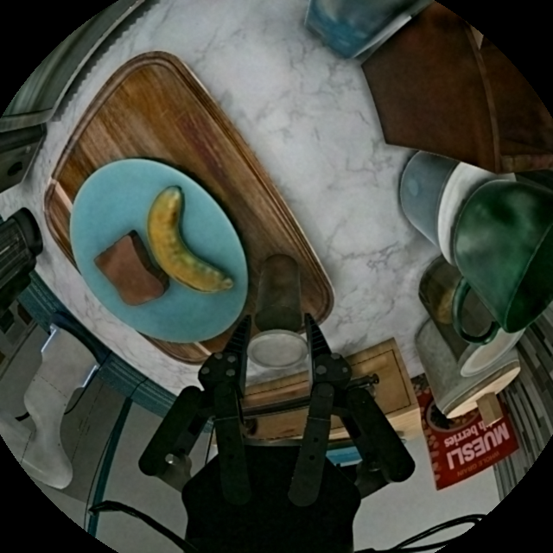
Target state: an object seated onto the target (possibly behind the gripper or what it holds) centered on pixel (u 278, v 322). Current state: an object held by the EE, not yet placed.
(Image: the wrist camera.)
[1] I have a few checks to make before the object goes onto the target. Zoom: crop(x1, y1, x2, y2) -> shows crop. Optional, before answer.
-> crop(220, 270, 340, 390)
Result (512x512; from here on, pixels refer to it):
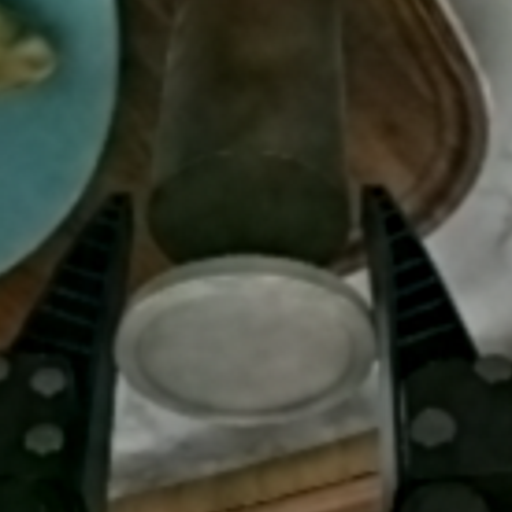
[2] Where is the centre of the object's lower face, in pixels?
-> (246, 336)
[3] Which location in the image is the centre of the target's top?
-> (248, 226)
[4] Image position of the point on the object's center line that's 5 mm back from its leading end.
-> (246, 361)
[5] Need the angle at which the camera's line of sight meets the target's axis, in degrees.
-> 46.9 degrees
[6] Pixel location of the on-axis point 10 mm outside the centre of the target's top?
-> (246, 266)
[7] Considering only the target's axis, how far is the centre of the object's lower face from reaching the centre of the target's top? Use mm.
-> 29 mm
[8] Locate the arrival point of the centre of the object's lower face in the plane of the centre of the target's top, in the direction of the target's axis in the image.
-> (251, 210)
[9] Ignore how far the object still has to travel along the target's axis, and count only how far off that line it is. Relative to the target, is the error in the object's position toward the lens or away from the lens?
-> Toward the lens
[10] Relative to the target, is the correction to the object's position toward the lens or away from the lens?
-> Away from the lens
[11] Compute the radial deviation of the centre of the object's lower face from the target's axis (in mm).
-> 5 mm
